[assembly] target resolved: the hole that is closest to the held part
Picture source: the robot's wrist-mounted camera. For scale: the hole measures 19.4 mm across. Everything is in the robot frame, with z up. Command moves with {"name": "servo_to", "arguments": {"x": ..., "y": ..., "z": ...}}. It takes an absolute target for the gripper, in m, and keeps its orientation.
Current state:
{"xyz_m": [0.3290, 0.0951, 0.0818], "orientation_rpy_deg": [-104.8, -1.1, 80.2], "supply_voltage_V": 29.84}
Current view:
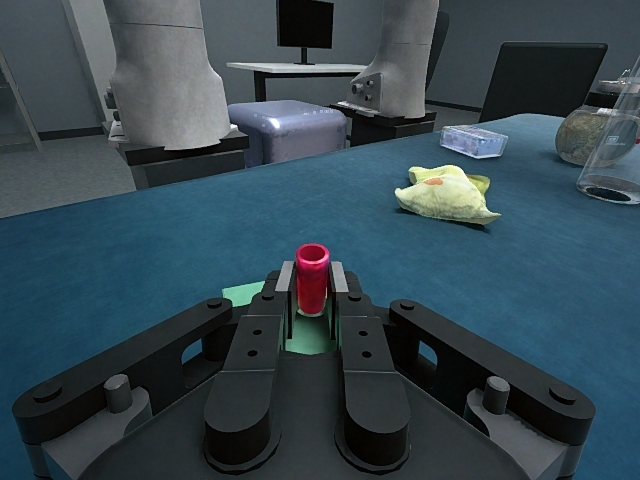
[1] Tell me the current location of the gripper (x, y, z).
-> [0.3290, 0.0951, 0.0818]
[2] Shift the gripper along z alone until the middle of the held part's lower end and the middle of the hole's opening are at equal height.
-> {"name": "servo_to", "arguments": {"x": 0.3290, "y": 0.0951, "z": 0.0798}}
